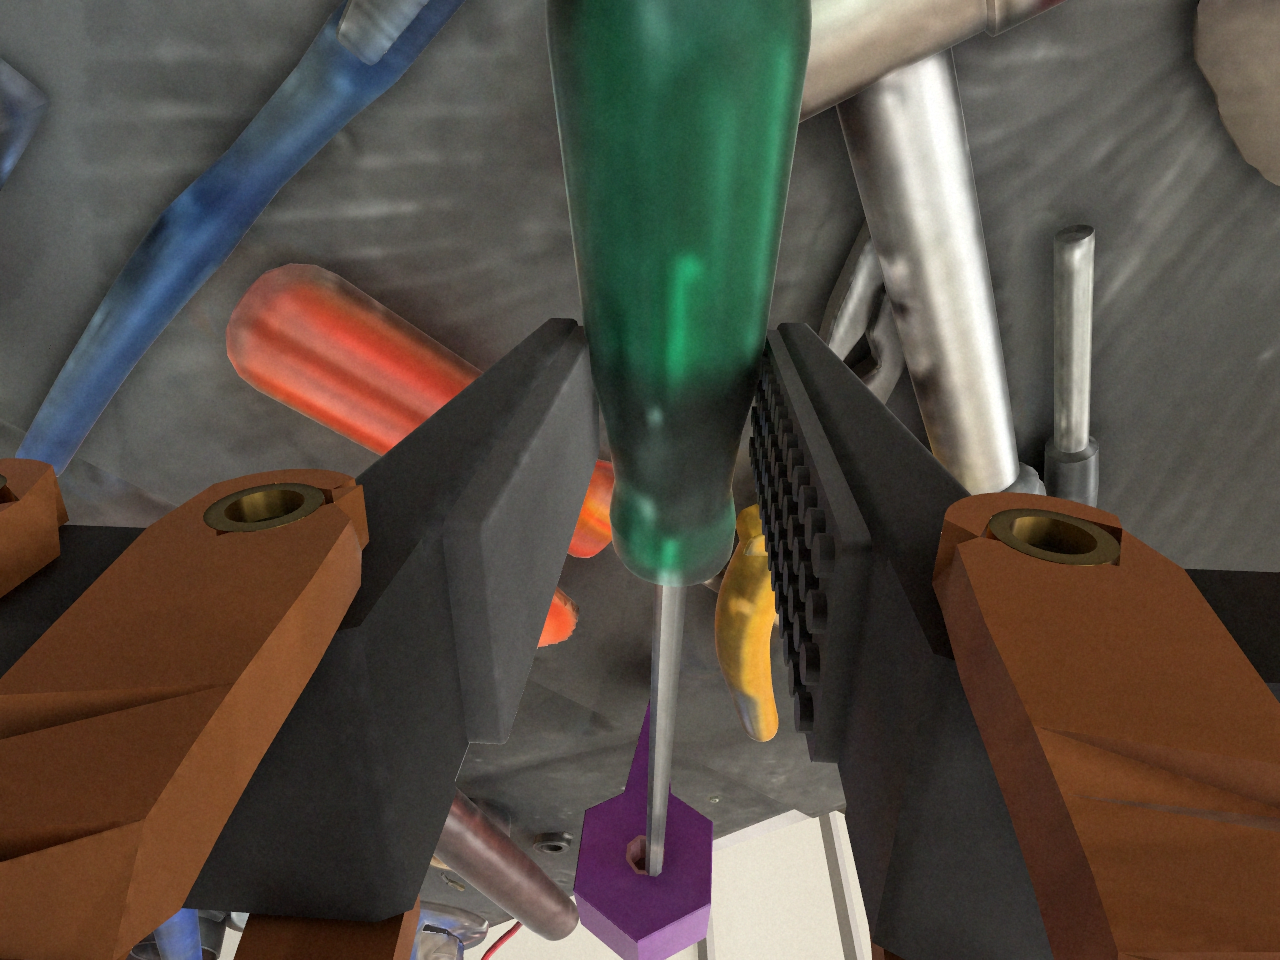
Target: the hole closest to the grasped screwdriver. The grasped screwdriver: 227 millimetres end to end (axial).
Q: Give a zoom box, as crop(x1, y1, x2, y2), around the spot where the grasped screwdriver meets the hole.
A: crop(580, 810, 690, 920)
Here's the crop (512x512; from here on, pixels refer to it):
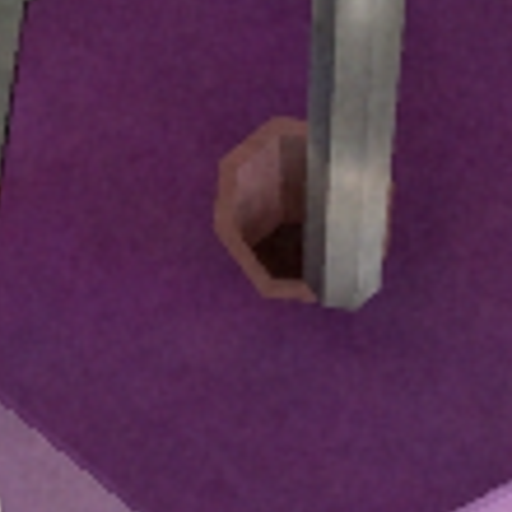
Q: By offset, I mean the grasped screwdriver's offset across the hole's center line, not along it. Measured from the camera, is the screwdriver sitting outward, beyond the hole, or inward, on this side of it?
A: Inward
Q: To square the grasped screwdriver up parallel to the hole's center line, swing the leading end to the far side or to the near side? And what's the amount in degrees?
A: 3.4 deg to the far side
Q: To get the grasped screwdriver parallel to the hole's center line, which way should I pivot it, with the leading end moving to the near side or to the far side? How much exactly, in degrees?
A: 3.4 deg to the far side
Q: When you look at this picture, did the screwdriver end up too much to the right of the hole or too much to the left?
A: right
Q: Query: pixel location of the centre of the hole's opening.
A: (303, 207)
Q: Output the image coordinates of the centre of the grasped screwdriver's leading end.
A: (343, 273)
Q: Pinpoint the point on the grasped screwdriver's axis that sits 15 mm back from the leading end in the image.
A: (344, 169)
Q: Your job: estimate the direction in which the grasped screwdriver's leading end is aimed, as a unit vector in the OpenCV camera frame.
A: [0.01, 0.77, 0.64]
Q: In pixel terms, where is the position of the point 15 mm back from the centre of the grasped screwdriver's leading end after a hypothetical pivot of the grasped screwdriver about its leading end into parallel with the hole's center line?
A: (342, 184)
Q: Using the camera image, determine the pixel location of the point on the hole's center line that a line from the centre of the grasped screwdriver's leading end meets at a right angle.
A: (303, 195)
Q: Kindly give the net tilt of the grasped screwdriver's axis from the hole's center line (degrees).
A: 3.5
